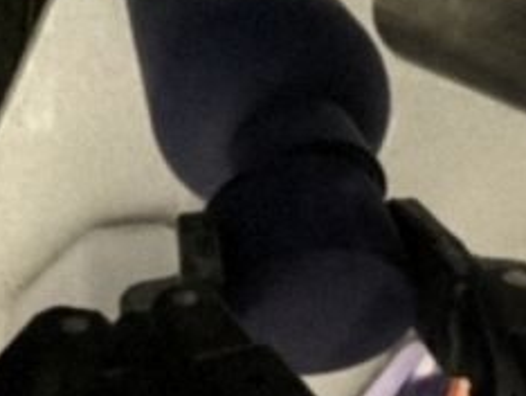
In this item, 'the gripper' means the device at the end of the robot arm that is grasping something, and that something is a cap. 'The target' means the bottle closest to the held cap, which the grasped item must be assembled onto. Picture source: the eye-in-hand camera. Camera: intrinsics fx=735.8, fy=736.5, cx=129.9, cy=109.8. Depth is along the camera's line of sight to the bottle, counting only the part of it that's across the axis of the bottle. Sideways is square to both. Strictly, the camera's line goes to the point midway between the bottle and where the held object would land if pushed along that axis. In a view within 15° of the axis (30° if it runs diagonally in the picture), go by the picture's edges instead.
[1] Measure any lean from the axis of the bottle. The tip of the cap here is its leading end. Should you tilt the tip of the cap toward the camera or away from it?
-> away
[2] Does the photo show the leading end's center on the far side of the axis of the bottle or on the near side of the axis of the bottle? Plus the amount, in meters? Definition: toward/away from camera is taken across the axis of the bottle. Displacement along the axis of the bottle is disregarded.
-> near side, 0.007 m
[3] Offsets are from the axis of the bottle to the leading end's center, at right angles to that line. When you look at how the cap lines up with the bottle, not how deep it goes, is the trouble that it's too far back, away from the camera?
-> No
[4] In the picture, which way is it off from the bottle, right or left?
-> left
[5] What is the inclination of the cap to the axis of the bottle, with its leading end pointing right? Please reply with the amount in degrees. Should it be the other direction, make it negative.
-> 7
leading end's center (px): (291, 221)
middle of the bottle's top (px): (314, 200)
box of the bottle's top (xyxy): [243, 138, 386, 257]
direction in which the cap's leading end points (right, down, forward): [-0.01, -0.61, 0.79]
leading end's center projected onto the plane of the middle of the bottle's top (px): (278, 191)
